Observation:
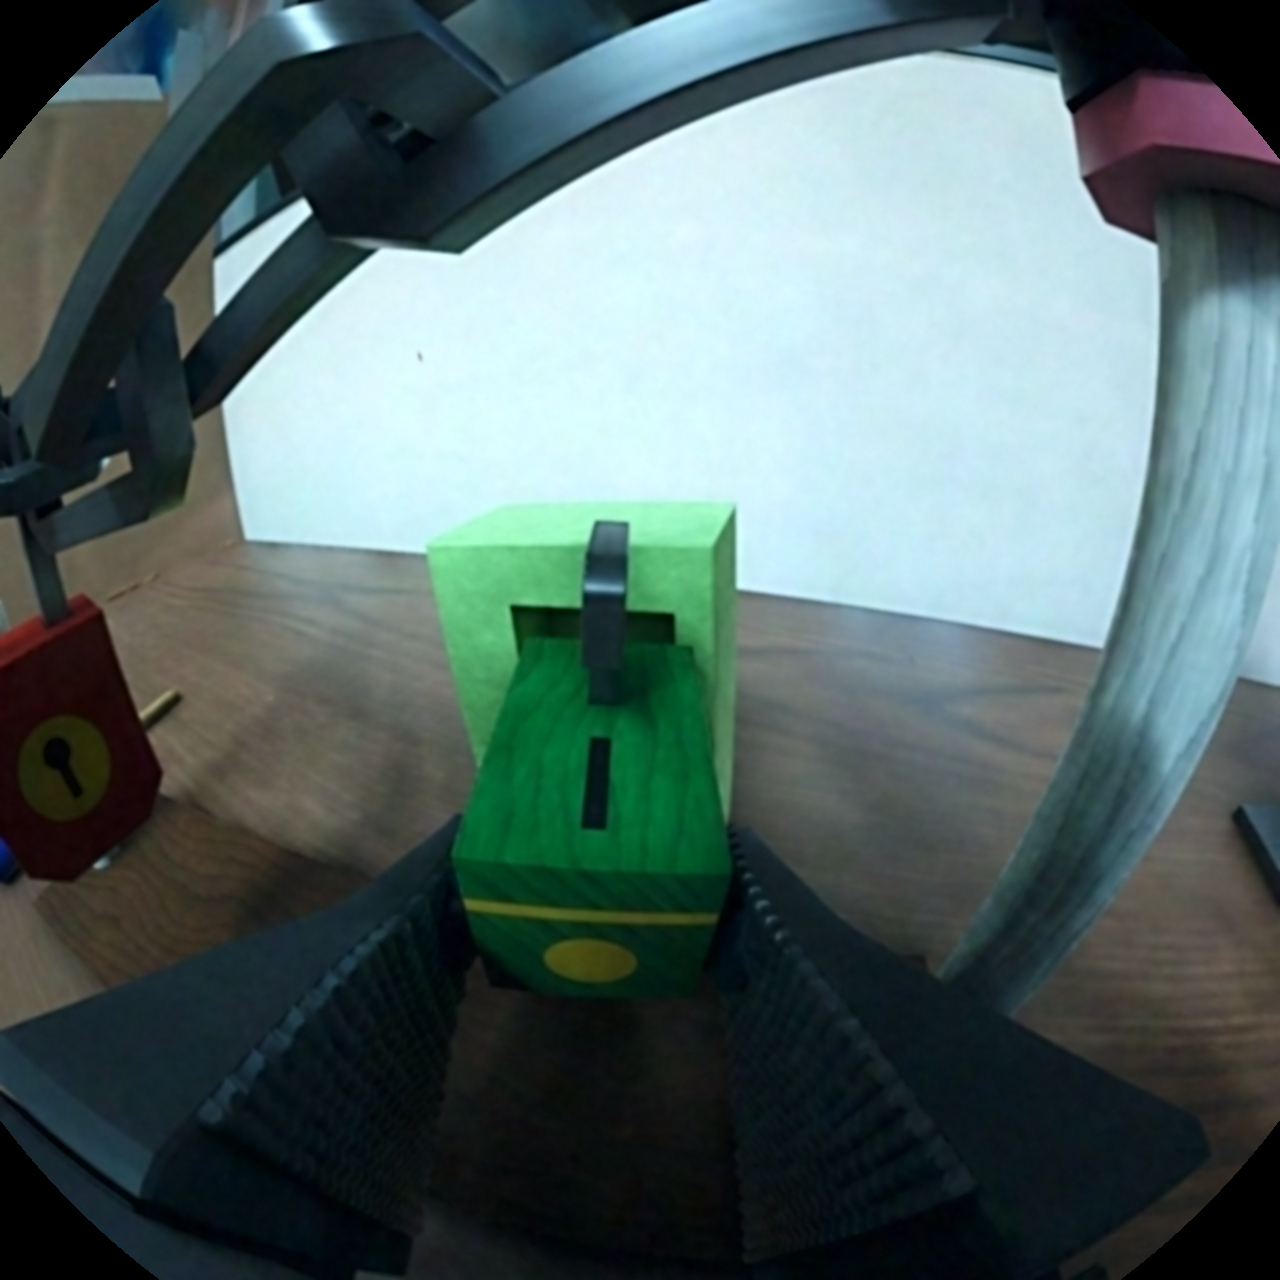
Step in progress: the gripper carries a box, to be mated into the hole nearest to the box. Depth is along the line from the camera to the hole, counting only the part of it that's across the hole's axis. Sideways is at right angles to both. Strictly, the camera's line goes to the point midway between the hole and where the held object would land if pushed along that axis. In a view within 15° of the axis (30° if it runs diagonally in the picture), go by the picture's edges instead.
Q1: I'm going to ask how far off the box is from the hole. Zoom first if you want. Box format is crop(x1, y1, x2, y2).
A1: crop(280, 530, 880, 1130)
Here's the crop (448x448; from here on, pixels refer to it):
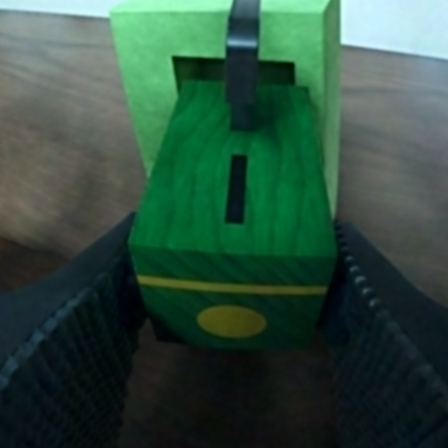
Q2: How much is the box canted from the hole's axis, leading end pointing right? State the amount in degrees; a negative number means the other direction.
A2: -15
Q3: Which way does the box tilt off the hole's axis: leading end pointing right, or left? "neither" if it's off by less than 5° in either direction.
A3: Left
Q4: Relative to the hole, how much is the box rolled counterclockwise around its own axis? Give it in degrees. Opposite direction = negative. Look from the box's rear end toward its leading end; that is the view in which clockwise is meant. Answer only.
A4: -7
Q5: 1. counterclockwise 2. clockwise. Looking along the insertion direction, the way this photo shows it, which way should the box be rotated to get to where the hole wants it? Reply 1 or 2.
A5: 1
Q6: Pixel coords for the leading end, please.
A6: (243, 137)
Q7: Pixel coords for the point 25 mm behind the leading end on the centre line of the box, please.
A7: (239, 200)
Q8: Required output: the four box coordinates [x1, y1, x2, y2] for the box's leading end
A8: [184, 79, 308, 185]
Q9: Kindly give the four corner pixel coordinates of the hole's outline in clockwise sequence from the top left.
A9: (171, 55), (294, 61), (298, 177), (190, 162)
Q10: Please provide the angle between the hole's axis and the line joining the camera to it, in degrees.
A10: 38
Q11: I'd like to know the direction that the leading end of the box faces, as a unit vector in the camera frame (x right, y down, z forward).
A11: [-0.01, -0.46, 0.89]
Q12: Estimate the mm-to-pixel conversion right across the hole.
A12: 3.4
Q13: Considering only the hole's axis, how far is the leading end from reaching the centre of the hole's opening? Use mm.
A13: 7 mm
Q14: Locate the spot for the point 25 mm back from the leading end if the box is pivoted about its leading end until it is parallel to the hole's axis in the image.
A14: (209, 195)
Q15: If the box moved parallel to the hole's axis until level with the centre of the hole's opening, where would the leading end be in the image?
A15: (251, 123)
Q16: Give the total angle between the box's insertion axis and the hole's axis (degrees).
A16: 16
